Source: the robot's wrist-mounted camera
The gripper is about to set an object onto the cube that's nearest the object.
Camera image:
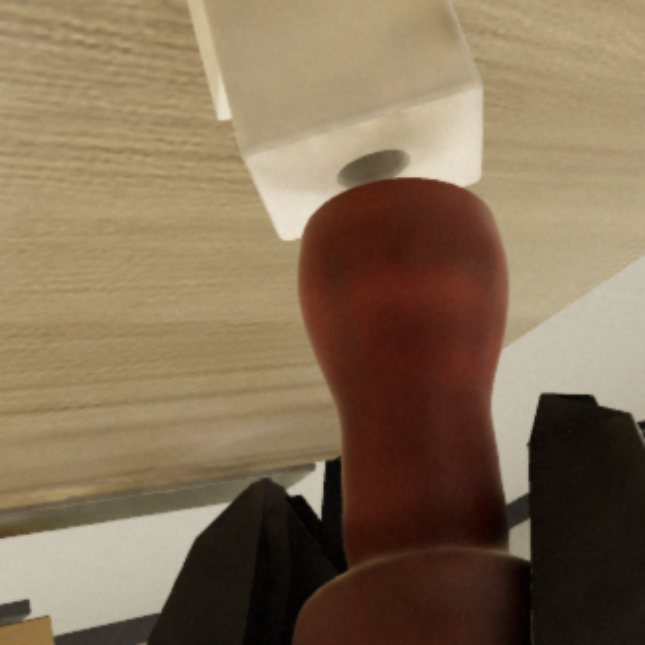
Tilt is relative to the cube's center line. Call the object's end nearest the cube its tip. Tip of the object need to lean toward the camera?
Yes
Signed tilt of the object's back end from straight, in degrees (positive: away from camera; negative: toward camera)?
-13.0°
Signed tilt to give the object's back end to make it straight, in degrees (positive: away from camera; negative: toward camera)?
+13.0°
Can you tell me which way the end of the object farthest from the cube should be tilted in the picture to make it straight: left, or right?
Right
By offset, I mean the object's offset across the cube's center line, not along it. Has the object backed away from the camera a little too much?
No
